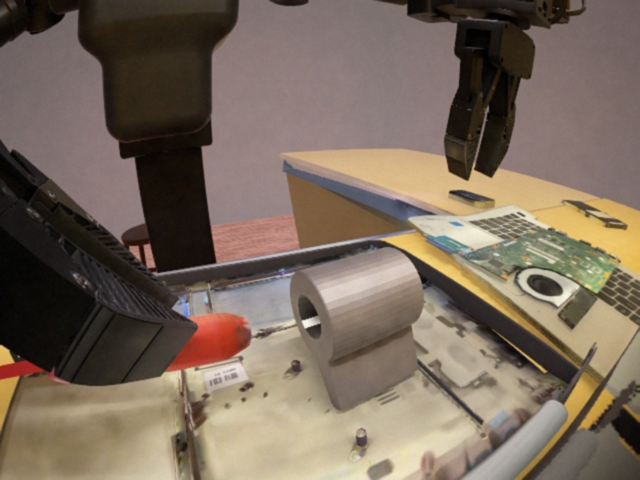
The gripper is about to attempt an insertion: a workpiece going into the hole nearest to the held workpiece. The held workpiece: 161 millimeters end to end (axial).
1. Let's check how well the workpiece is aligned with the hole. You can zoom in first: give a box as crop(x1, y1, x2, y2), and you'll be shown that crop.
crop(150, 200, 370, 420)
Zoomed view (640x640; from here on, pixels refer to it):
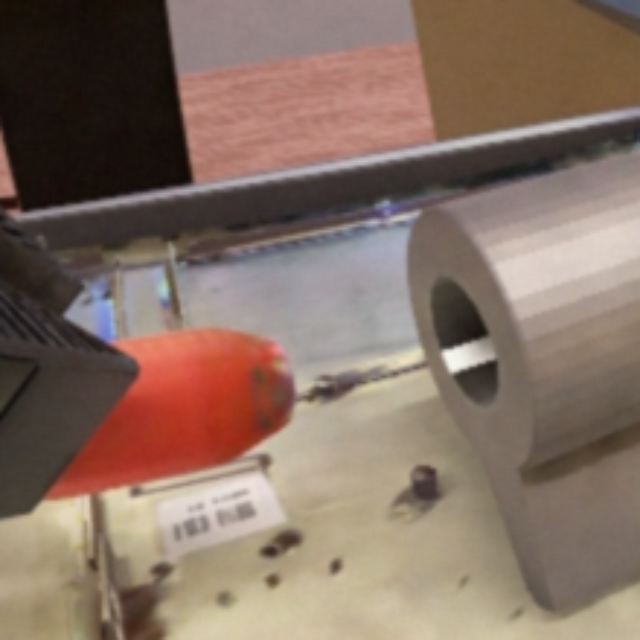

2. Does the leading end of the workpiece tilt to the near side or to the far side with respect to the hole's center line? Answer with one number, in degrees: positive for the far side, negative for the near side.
15

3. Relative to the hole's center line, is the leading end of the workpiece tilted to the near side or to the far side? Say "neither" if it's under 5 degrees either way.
Far side
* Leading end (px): (281, 375)
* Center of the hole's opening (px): (462, 342)
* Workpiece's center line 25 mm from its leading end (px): (129, 410)
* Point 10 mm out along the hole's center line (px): (407, 360)

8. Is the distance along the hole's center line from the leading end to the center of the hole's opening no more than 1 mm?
No
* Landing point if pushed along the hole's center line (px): (457, 322)
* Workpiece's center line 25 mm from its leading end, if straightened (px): (127, 417)
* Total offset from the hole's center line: 4 mm
